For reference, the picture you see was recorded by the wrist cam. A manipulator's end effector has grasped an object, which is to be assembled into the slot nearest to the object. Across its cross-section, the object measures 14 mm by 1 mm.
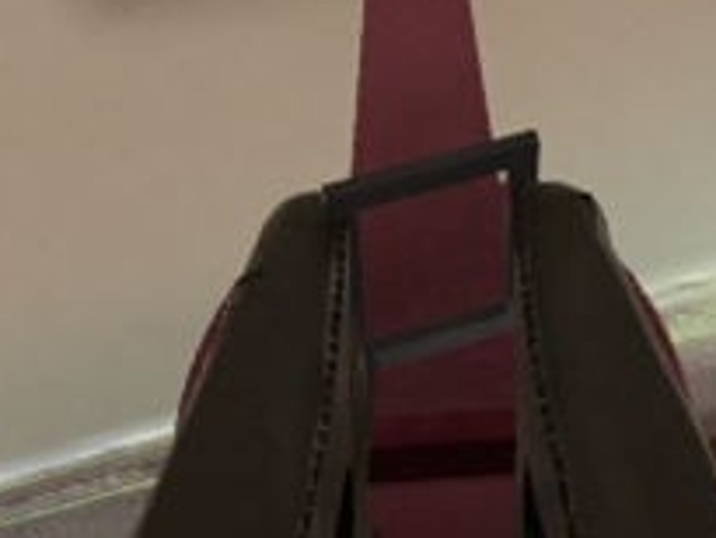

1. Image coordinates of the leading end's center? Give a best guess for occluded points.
(437, 345)
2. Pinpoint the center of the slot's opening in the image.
(436, 446)
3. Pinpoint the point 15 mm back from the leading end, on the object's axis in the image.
(433, 204)
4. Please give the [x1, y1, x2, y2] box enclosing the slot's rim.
[326, 405, 548, 488]
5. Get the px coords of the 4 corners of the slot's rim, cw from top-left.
(326, 420), (542, 405), (548, 471), (326, 488)
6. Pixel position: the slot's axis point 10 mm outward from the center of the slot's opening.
(435, 417)
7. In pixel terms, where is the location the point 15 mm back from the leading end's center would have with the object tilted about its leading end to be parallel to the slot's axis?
(436, 280)
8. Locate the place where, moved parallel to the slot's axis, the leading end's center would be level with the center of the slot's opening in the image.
(437, 418)
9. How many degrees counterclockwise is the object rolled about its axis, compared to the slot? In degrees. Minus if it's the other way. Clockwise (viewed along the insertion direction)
+13
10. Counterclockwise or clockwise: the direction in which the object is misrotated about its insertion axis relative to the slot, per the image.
counterclockwise
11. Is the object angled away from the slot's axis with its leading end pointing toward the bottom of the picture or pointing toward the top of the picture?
Down
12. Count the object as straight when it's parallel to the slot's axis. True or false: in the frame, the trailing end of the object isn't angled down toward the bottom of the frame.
True
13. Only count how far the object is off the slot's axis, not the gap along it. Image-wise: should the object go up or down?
Down
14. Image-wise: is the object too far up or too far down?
Too far up
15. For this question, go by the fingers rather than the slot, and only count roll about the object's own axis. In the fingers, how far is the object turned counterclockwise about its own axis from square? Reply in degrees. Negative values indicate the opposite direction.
+15
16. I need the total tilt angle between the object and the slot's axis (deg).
18°
